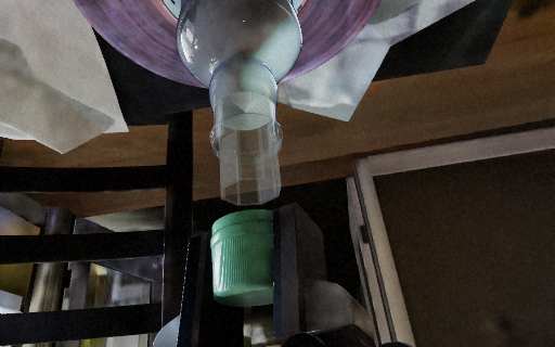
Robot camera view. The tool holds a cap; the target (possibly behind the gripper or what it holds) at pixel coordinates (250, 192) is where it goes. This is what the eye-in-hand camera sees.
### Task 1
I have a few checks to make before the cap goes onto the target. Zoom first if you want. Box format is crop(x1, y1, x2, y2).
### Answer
crop(150, 150, 330, 330)
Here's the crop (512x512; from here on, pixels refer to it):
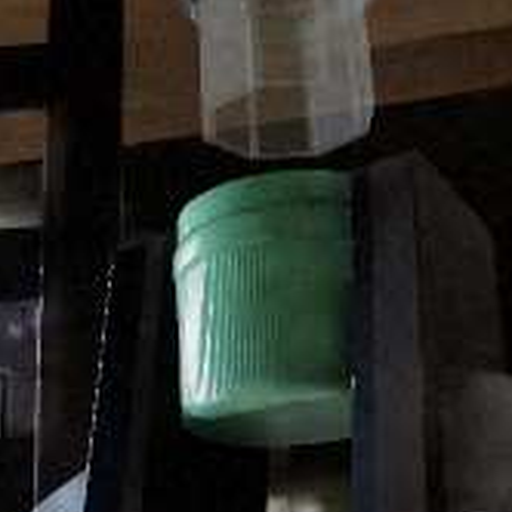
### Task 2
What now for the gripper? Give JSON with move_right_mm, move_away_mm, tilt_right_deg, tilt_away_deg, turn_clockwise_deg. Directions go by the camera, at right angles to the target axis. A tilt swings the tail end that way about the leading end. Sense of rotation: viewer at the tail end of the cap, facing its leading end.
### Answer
{"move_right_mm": 0.6, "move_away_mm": -4.8, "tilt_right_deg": -1, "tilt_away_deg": 0, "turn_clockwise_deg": 0}
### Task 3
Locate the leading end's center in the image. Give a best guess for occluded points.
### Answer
(289, 216)
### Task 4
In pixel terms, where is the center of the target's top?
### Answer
(287, 121)
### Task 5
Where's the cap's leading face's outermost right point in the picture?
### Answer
(398, 207)
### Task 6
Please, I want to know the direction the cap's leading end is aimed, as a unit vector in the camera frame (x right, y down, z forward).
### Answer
[-0.11, -0.86, 0.50]
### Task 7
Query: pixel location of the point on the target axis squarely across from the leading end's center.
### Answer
(293, 199)
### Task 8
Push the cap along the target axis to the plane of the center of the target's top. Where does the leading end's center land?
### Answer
(284, 141)
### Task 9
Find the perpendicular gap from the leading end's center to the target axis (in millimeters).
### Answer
5 mm
